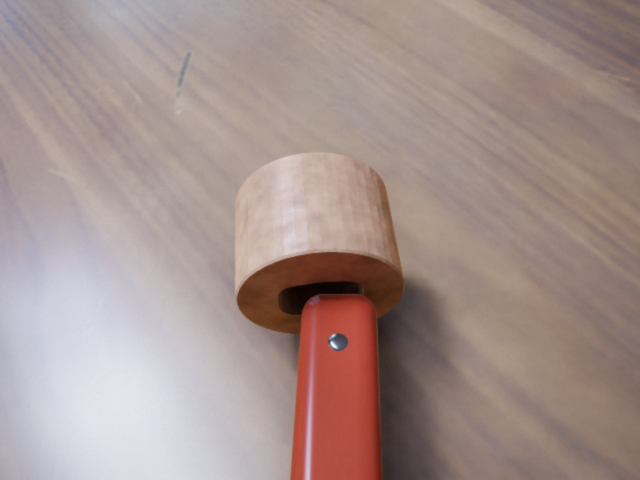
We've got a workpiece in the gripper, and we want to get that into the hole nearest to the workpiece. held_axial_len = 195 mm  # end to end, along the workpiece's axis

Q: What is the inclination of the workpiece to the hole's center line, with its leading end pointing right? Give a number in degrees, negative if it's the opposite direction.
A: 7
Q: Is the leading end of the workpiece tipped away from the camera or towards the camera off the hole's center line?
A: away
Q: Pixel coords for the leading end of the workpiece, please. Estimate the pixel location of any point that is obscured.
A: [339, 300]
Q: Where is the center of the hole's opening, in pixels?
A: [320, 298]
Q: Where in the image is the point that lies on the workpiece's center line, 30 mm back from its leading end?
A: [337, 427]
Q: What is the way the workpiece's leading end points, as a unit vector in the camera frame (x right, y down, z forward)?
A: [0.04, -0.77, 0.64]
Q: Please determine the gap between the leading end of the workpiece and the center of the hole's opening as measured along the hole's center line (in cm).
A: 0.13 cm
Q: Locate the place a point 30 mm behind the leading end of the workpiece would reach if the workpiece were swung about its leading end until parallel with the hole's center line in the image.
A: [355, 431]
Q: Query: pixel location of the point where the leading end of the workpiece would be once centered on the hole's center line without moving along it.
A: [321, 303]
